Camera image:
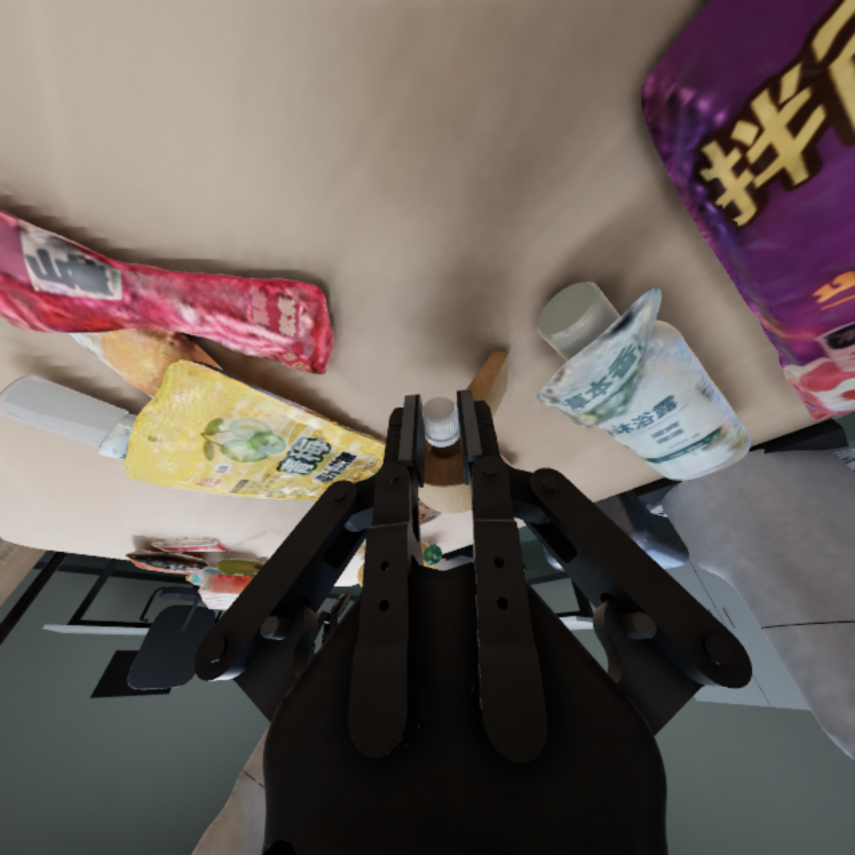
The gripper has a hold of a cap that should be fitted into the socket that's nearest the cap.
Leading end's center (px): (442, 433)
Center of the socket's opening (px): (446, 441)
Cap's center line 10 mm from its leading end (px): (441, 419)
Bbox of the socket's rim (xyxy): [426, 425, 466, 458]
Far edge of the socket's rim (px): (442, 426)
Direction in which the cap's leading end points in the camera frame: [0.12, 0.66, 0.74]
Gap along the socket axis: 15 mm
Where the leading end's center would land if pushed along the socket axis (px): (446, 450)
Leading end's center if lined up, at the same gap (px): (442, 423)
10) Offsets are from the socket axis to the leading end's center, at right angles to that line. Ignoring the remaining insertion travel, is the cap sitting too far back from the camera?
No.
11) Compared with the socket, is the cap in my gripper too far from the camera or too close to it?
It's too close to the camera.
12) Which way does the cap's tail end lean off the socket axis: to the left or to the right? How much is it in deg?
Right, 3.8°
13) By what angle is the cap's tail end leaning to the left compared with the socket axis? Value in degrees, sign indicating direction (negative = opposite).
-3.8
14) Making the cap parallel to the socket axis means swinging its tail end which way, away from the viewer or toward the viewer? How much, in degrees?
Toward, 1.6°
